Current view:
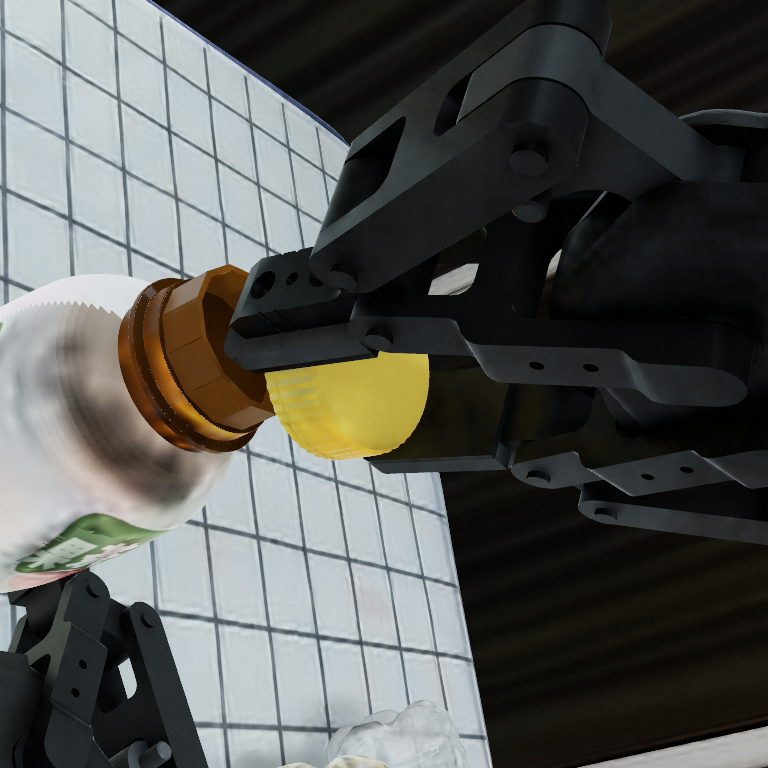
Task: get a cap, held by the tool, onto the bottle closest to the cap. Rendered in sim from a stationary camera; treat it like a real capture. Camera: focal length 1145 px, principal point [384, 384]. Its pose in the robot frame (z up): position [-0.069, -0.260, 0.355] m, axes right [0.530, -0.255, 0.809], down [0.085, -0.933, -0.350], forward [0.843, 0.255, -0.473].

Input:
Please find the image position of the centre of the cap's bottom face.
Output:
[329, 369]

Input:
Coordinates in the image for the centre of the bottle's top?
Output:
[253, 338]

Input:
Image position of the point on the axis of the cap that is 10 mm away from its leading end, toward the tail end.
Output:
[363, 364]

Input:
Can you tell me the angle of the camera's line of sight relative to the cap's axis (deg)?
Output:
48°

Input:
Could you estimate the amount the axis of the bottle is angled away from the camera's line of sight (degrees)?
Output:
57°

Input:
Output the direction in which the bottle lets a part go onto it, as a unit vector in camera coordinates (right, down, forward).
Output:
[-0.81, 0.35, 0.47]

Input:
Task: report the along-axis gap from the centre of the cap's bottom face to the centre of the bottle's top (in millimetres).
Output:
6.7 mm

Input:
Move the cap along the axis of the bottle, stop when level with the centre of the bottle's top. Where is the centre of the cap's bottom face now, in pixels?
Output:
[305, 380]

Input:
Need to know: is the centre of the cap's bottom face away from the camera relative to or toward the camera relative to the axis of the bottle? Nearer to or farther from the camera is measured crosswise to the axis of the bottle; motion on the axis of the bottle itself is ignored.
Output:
away

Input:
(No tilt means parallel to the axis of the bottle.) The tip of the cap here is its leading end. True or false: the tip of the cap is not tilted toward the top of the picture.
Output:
False

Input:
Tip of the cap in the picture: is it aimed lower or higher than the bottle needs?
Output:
higher

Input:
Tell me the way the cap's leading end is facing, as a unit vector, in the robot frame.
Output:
[0.14, 0.26, -0.95]

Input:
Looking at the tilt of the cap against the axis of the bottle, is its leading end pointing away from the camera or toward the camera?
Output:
away

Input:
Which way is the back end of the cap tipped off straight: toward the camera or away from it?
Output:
The back end is tipped toward the camera.

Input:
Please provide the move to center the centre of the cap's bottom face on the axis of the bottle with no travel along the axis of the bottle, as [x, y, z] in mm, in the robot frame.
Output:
[-15.4, 8.1, 0.0]

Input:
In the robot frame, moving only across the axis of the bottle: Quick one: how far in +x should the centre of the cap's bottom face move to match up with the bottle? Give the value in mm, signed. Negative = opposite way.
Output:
-15.4

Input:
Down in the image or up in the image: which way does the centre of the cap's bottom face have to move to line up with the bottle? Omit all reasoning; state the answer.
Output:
up
